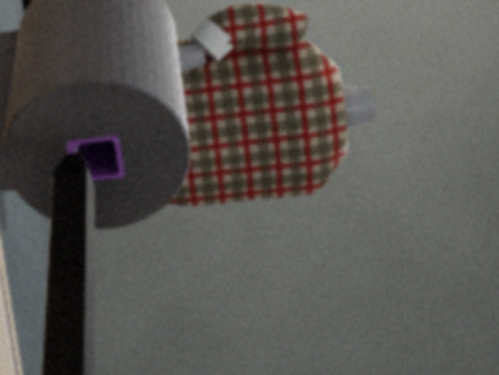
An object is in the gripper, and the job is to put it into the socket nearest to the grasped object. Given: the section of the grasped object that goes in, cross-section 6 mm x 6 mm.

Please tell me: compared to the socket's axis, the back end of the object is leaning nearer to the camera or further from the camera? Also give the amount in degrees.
Further, 1°
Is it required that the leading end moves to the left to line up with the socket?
No
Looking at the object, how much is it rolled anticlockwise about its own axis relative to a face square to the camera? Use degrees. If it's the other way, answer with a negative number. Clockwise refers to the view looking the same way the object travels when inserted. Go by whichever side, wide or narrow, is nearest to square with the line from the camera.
16
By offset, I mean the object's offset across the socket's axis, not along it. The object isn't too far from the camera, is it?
No, it isn't.
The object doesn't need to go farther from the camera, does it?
Yes, it does.
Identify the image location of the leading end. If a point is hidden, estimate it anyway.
[74, 158]
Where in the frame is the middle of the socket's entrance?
[95, 159]
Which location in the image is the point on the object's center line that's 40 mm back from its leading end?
[69, 327]
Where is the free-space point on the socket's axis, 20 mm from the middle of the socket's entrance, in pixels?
[95, 231]
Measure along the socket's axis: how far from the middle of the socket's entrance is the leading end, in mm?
2.1 mm
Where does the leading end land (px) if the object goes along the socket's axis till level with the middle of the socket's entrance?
[75, 151]
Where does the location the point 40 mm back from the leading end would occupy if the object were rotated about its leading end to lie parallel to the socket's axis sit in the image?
[69, 322]
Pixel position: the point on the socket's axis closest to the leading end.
[95, 166]
